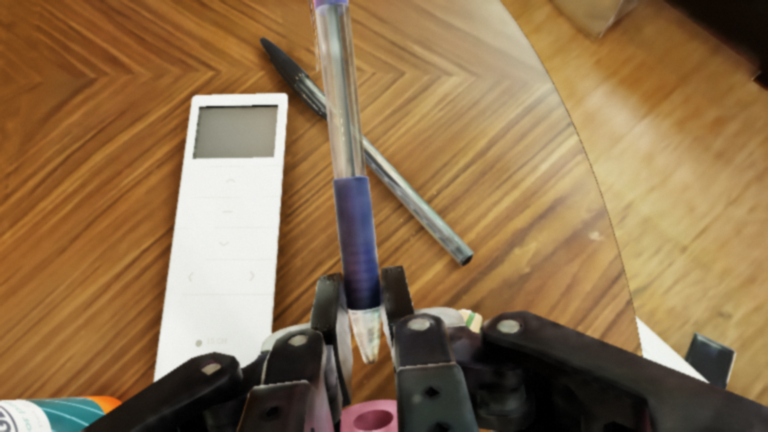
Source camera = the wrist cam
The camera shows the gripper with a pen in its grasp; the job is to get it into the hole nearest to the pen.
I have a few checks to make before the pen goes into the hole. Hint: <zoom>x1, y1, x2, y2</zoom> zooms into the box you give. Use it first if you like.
<zoom>270, 162, 540, 432</zoom>
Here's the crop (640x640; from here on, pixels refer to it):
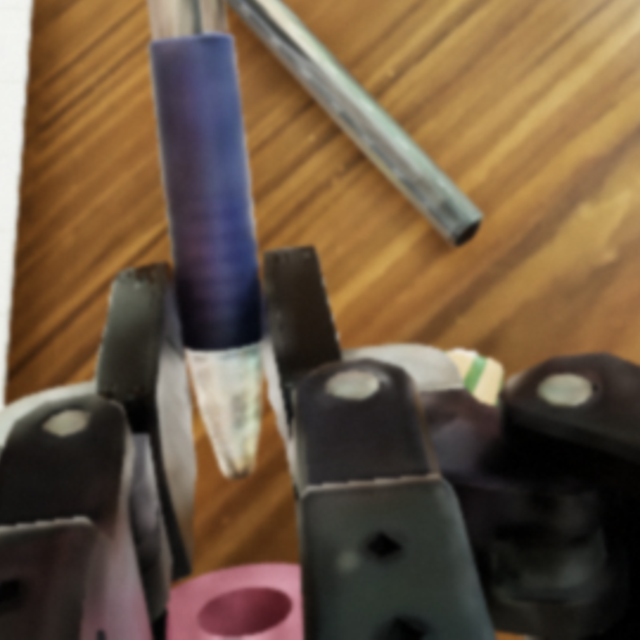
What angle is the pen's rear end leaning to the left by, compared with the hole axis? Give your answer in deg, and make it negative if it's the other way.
-1.2
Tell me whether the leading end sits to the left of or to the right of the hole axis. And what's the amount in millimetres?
Right, 2 mm
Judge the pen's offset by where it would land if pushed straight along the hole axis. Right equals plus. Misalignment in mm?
2 mm
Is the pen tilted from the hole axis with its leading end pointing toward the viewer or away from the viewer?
Away
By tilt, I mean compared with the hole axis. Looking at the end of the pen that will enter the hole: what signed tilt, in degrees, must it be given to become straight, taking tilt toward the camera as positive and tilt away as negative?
4.8°
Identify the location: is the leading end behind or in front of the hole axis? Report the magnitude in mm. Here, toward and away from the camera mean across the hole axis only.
Behind, 5 mm
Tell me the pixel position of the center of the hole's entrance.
(244, 611)
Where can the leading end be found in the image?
(239, 475)
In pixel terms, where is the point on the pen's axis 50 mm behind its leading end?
(196, 97)
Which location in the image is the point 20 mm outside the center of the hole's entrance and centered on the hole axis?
(224, 459)
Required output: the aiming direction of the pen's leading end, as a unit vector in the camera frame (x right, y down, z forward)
[0.10, 0.98, 0.16]
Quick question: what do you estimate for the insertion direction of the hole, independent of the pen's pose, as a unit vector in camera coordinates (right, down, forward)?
[0.13, 0.99, 0.08]
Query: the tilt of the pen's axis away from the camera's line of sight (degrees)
65.1°
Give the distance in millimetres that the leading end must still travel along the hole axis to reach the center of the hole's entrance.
16 mm
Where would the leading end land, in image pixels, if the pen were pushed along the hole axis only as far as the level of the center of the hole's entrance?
(254, 591)
